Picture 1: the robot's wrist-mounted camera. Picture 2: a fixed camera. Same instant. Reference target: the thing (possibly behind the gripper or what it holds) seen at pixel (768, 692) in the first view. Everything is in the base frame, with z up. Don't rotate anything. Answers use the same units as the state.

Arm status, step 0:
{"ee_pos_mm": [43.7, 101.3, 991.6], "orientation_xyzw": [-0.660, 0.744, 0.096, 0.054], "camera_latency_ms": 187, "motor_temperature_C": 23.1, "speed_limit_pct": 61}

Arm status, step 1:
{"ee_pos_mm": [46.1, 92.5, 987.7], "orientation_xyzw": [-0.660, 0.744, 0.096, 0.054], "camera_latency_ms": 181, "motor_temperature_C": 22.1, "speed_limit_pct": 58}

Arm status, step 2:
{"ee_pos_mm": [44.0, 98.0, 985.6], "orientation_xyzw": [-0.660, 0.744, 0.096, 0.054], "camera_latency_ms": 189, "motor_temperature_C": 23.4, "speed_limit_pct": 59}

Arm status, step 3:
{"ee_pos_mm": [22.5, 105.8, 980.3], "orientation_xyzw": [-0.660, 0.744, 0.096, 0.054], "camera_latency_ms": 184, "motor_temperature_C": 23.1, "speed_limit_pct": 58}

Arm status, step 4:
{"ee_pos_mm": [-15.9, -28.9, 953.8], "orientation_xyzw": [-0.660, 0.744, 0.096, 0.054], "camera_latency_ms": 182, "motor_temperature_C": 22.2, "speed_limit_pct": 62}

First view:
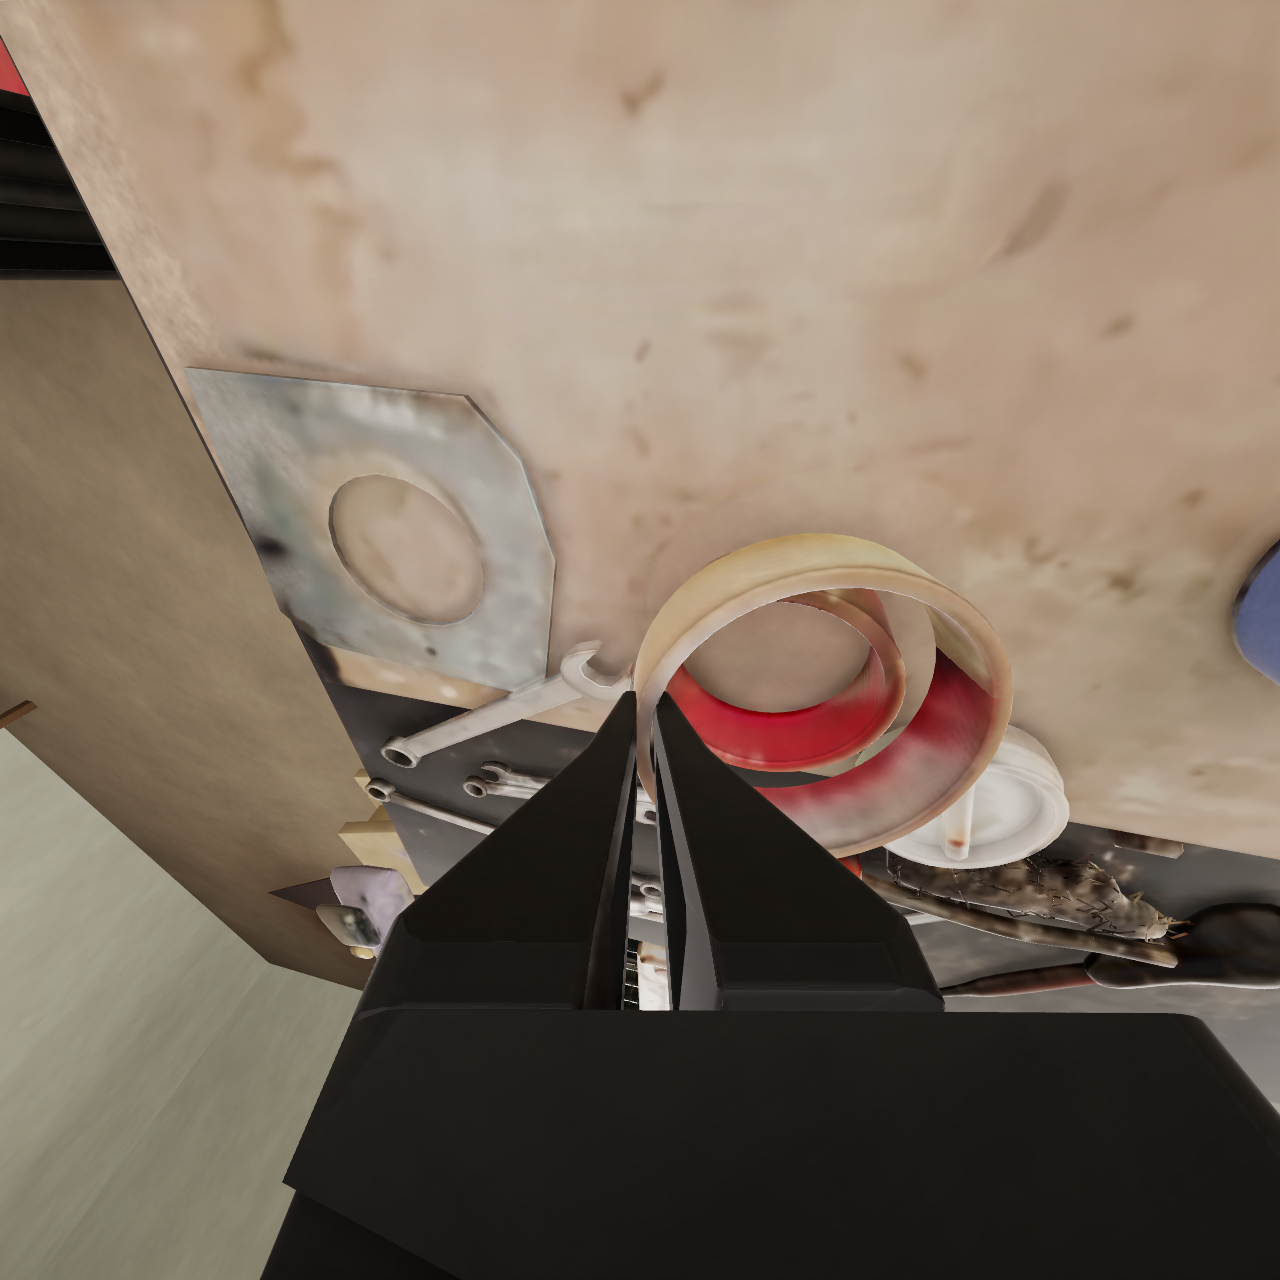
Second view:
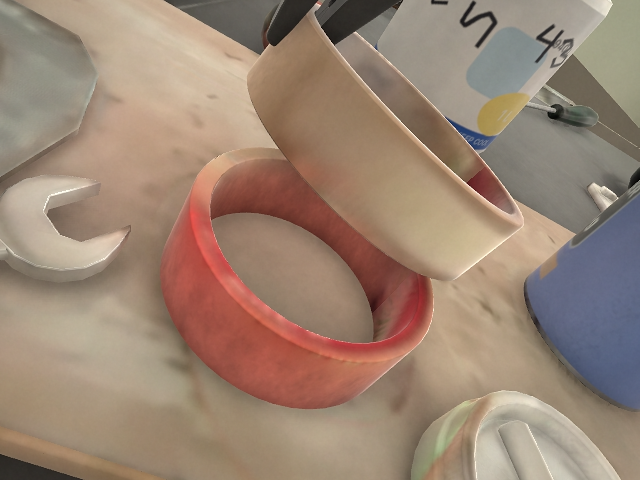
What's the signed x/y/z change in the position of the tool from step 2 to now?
[-59.9, -126.9, -31.8]

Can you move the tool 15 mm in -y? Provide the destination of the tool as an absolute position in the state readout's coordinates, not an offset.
[-15.9, -43.9, 953.8]

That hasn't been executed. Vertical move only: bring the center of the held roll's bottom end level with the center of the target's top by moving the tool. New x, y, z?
[-15.9, -28.9, 937.6]
